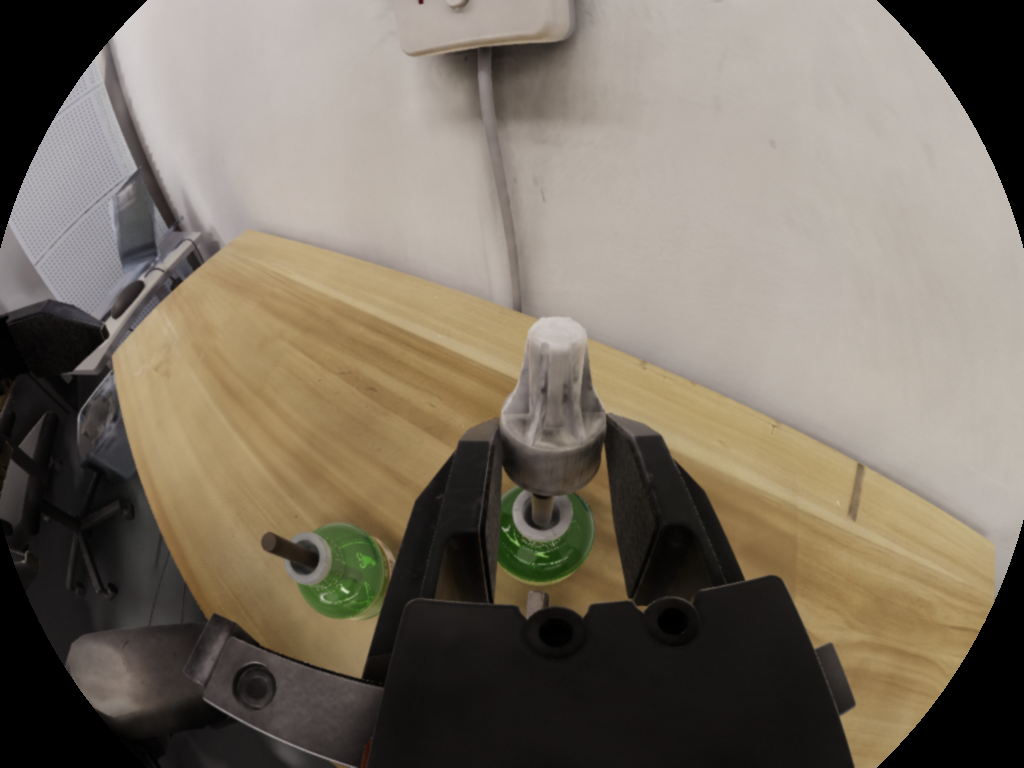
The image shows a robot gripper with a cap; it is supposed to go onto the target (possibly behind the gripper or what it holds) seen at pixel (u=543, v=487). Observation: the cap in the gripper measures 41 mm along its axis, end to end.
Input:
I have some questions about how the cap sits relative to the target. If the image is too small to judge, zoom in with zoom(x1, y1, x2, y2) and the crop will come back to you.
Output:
zoom(450, 350, 620, 520)
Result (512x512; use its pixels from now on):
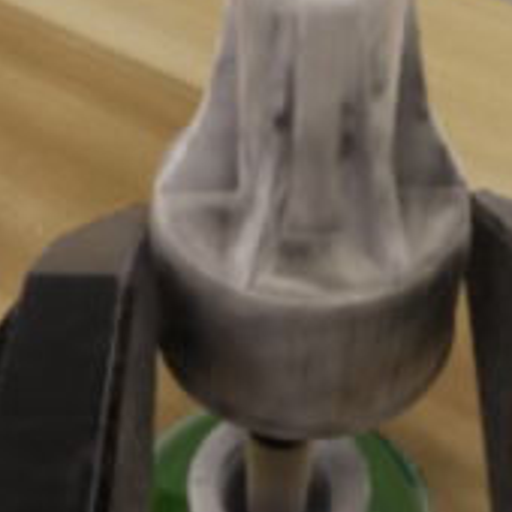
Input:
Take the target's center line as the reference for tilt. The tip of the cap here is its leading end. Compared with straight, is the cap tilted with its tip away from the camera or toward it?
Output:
It's tilted with its tip toward the camera.
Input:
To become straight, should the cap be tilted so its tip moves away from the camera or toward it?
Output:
It should be tilted so its tip moves away from the camera.
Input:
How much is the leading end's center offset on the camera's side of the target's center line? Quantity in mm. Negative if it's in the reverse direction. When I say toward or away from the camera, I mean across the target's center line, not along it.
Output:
-7.7
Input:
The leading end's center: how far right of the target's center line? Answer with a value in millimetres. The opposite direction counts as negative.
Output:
1.5
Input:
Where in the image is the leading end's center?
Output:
(304, 315)
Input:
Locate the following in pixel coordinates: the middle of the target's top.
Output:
(280, 415)
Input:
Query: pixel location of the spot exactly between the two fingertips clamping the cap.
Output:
(302, 247)
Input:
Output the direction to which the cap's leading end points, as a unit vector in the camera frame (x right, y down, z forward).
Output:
[0.04, 0.77, 0.64]
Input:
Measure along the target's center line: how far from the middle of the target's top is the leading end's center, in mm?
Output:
6.4 mm
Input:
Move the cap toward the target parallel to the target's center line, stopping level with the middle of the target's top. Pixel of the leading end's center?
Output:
(302, 343)
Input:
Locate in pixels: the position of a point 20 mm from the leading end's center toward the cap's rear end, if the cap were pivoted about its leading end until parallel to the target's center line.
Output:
(313, 204)
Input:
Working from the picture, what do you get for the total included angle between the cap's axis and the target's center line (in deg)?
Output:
14
